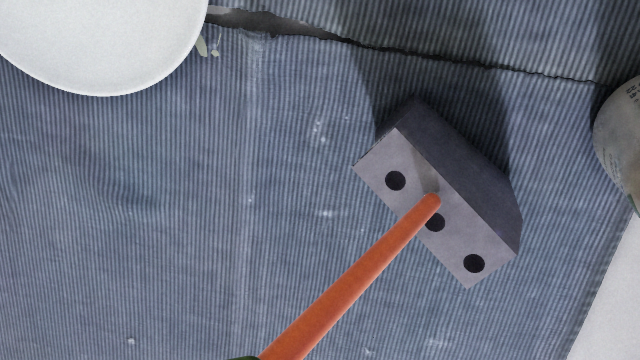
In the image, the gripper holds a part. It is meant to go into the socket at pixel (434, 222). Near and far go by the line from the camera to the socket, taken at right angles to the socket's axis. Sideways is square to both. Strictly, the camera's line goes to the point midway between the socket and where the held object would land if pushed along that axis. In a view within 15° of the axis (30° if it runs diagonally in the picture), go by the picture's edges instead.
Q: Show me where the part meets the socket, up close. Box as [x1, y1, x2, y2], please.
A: [380, 140, 480, 240]
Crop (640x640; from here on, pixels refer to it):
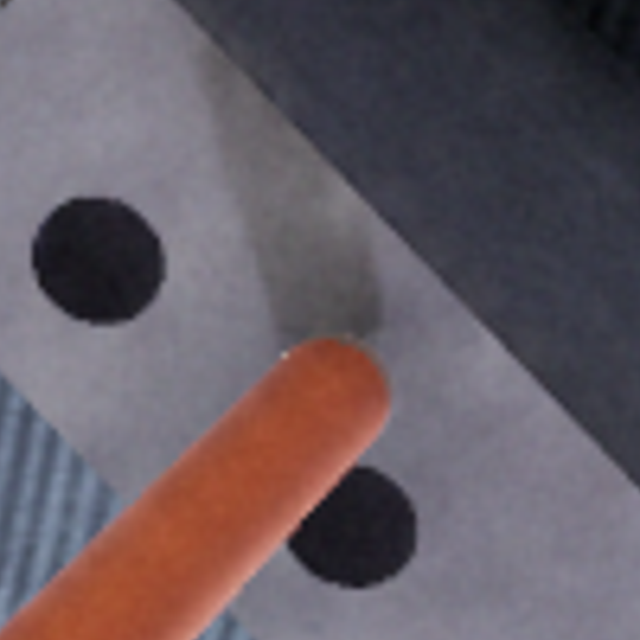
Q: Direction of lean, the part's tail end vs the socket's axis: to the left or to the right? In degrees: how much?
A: Left, 6 degrees
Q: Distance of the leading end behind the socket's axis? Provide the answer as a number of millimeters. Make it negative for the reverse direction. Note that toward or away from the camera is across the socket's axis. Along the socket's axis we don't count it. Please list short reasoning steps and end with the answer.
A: Leading end at x=338, y=388, socket at x=349, y=525
Gap along the axis ≈ 3.2 mm
Pushed straight in, it lands at x=346, y=372
Its miss has a component of 136.6 px toward the viewer
Scale that way ≈ 12.81 px/mm
Offset = 136.6 / 12.81 = 10.7 mm
=> -10.7
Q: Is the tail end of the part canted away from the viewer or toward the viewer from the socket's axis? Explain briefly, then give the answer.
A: If it were straight, the part would be seen about 24° from end-on
It's seen about 22° from end-on
Its tail end leans 24 - 22 = 2° toward the viewer, so its leading end points away from the viewer
=> Toward
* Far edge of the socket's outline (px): x=322, y=580
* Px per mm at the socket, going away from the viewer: 12.6
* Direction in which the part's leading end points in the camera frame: [0.43, -0.25, 0.87]
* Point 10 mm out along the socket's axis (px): x=322, y=582
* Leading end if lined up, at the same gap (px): x=341, y=543
